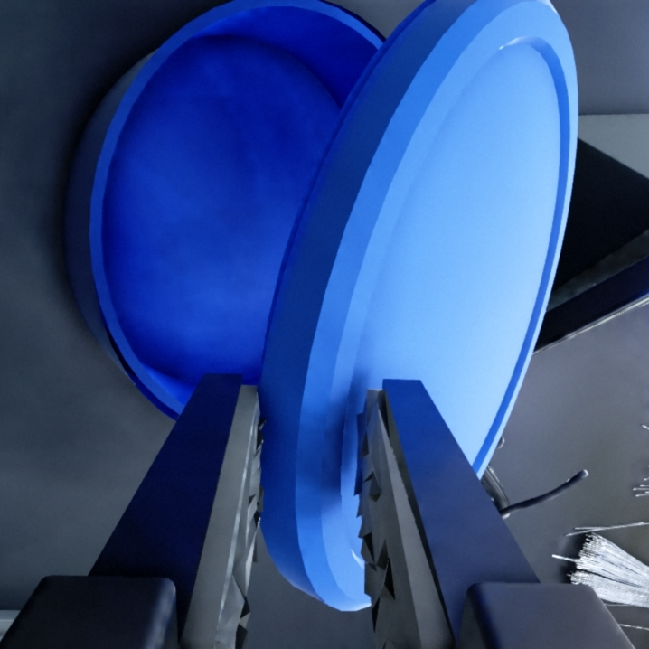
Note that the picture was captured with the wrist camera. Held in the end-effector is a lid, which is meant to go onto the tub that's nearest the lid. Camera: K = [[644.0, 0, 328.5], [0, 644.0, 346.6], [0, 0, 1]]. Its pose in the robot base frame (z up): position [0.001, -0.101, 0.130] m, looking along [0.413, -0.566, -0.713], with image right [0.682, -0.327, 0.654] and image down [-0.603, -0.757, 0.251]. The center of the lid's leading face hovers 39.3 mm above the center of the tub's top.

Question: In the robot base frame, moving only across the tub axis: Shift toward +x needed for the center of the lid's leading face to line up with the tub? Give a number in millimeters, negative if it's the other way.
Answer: +5.6

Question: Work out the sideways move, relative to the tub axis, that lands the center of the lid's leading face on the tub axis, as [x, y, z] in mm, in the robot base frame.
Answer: [5.6, 5.2, 0.0]

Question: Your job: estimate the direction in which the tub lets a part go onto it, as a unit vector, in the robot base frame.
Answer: [0.00, 0.00, -1.00]

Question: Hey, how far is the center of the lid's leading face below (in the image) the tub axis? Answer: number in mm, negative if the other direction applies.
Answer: +7.7

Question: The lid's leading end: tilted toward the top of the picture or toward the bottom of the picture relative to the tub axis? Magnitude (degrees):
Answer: 1.2° up

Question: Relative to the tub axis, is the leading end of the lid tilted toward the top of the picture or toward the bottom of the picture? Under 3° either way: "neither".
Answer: neither

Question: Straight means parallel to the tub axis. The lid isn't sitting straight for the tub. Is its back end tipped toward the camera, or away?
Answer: Away

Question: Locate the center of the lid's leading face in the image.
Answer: [432, 307]

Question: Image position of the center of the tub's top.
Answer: [300, 234]

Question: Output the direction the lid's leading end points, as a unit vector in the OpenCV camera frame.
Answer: [-0.83, -0.28, 0.47]

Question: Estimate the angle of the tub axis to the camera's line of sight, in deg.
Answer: 39.3

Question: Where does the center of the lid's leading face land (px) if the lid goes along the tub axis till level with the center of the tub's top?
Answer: [291, 269]

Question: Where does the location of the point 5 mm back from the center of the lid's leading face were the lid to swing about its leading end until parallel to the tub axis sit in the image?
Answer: [455, 313]

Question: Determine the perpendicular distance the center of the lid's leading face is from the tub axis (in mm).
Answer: 7.7
